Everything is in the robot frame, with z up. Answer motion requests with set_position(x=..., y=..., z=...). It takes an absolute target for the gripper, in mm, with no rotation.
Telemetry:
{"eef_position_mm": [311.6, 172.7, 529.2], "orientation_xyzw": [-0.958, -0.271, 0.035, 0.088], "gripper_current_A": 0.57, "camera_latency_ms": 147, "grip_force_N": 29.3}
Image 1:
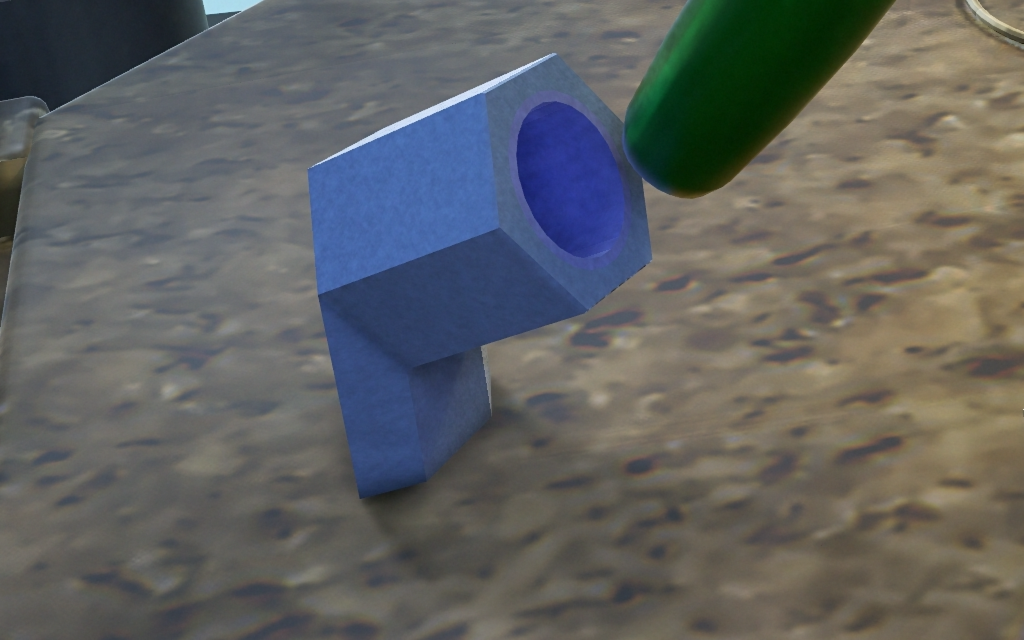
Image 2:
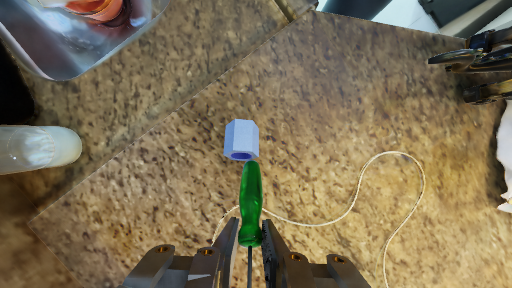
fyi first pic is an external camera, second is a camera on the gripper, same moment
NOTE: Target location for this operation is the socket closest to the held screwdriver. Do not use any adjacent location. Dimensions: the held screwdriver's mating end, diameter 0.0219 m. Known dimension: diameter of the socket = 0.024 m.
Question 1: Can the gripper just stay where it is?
set_position(x=311.6, y=172.7, z=529.2)
